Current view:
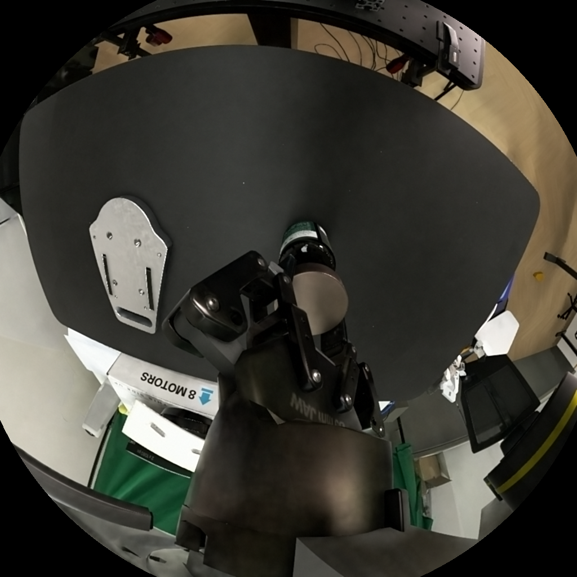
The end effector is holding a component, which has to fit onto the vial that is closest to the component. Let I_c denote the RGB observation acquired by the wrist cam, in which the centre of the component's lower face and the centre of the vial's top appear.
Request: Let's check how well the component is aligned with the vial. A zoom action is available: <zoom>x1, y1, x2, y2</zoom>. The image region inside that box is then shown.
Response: <zoom>210, 230, 360, 380</zoom>
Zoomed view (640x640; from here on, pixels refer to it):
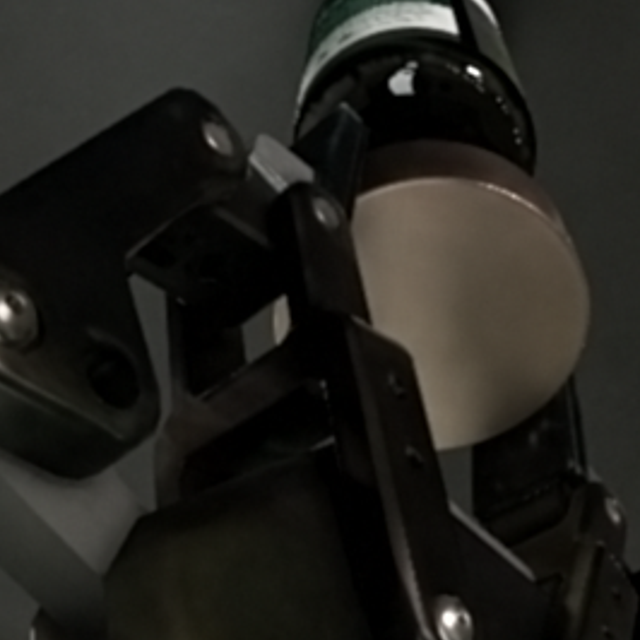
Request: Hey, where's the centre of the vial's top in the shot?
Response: (420, 211)
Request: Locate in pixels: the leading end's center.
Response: (425, 276)
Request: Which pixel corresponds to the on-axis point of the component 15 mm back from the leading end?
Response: (430, 318)
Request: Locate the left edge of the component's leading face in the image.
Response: (281, 290)
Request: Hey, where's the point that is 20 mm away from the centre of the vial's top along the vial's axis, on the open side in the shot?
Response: (424, 257)
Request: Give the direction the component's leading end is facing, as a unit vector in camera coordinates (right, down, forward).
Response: [0.03, -0.45, 0.89]
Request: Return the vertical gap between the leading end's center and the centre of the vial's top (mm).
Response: 44 mm
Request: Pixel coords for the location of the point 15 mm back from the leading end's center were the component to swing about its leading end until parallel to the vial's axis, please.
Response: (430, 325)
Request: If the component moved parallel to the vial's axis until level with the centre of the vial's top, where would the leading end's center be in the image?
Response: (415, 168)
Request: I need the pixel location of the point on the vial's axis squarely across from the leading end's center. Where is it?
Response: (430, 324)
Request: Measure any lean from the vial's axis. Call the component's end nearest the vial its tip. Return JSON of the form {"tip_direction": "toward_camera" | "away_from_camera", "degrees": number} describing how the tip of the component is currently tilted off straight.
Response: {"tip_direction": "away_from_camera", "degrees": 5.3}
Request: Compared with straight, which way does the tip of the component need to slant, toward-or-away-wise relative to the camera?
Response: Toward the camera
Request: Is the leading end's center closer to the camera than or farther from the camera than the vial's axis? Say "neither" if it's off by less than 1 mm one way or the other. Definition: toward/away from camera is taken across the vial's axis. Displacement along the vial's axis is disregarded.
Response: Closer
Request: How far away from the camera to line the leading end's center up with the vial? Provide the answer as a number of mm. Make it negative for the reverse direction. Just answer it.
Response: 11
